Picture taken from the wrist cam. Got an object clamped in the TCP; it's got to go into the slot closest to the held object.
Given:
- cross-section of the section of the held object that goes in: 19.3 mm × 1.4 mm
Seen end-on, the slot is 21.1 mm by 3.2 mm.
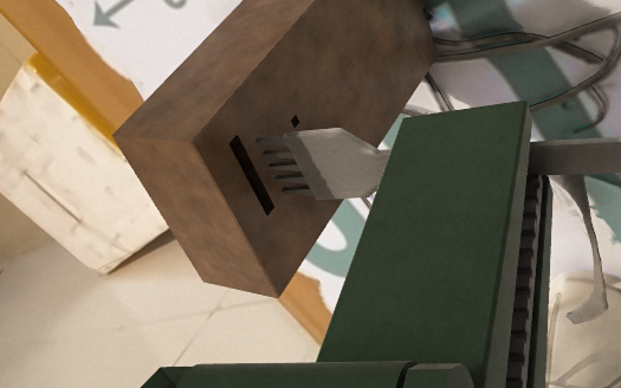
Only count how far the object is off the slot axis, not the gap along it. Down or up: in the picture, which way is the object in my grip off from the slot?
up
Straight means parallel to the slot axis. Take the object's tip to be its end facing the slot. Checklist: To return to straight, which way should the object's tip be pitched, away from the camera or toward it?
The tip should be pitched 4° away from the camera.
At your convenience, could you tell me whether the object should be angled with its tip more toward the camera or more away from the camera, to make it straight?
Away
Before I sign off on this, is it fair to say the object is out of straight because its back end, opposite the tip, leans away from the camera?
Yes
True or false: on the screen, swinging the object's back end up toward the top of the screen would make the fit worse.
True
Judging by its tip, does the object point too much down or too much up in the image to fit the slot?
down
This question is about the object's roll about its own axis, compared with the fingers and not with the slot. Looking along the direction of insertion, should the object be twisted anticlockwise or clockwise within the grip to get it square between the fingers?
clockwise
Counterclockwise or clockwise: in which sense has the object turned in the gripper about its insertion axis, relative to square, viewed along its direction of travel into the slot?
Counterclockwise
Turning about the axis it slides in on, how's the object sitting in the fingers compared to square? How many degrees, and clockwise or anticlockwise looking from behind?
3 degrees anticlockwise
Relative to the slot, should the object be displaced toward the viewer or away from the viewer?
Toward the viewer
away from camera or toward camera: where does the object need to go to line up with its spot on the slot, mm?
toward camera, 3.2 mm
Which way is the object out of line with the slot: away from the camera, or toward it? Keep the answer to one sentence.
It is out of line away from the camera.
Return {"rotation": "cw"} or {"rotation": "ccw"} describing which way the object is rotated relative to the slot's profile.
{"rotation": "ccw"}
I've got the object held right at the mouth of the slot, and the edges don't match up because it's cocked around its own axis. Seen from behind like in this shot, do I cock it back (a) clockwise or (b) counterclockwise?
a
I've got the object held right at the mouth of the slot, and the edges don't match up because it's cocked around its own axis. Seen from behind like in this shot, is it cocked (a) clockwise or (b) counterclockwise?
b
